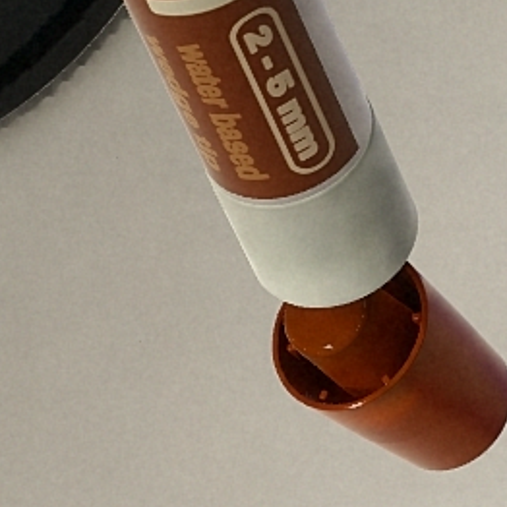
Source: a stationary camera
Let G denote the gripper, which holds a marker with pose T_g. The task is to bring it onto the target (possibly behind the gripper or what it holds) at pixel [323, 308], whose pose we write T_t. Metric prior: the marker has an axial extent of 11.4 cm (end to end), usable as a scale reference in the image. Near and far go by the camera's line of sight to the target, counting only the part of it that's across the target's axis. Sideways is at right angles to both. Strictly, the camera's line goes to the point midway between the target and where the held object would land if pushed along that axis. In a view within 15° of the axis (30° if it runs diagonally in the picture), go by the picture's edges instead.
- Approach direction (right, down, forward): [0.41, 0.37, 0.83]

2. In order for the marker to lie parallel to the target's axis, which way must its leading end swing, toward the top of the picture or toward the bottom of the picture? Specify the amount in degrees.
Up, 18 degrees
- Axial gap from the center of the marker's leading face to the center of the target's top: 4.3 mm
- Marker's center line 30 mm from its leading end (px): (246, 47)
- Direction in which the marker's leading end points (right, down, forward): [0.23, 0.61, 0.76]
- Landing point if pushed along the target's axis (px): (356, 256)
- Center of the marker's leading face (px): (335, 240)
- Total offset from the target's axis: 6.3 mm
